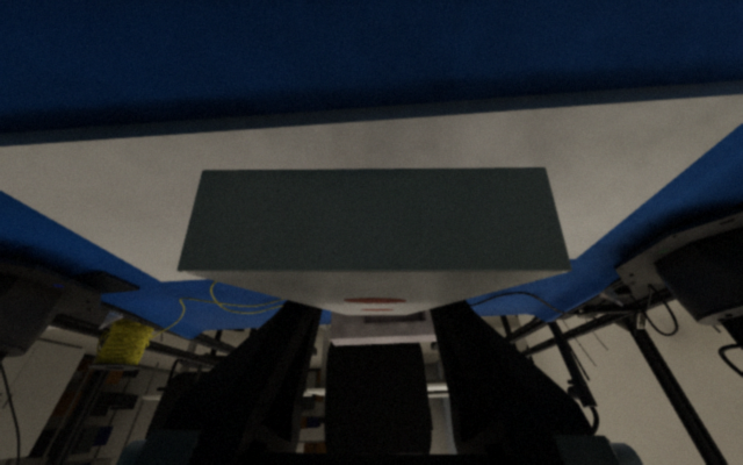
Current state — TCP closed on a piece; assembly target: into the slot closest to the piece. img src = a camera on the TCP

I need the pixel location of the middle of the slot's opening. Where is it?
[393, 311]
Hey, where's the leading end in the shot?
[376, 306]
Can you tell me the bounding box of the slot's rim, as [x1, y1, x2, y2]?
[362, 299, 426, 323]
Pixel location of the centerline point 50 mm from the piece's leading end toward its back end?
[376, 302]
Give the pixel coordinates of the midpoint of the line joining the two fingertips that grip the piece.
[375, 277]
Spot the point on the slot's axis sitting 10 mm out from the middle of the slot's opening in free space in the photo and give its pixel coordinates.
[394, 307]
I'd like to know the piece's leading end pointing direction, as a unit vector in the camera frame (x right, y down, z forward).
[0.02, 0.33, 0.94]
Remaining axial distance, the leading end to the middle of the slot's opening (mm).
Can't tell exactly at this size: roughly 1 to 28 mm. A closer look would settle it.
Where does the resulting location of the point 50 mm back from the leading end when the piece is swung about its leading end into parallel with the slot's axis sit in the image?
[375, 284]
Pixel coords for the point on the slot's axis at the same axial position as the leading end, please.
[393, 309]
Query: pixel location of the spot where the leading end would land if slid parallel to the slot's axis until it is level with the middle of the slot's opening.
[376, 307]
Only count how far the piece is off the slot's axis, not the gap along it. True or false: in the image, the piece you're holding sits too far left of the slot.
True
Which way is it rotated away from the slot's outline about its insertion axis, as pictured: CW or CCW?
CW
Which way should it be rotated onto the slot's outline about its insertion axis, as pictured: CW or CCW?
CCW
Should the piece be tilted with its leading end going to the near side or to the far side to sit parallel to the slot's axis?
Near side
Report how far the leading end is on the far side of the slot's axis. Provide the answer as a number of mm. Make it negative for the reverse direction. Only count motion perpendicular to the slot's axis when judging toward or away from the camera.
2.7
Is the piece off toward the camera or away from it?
away
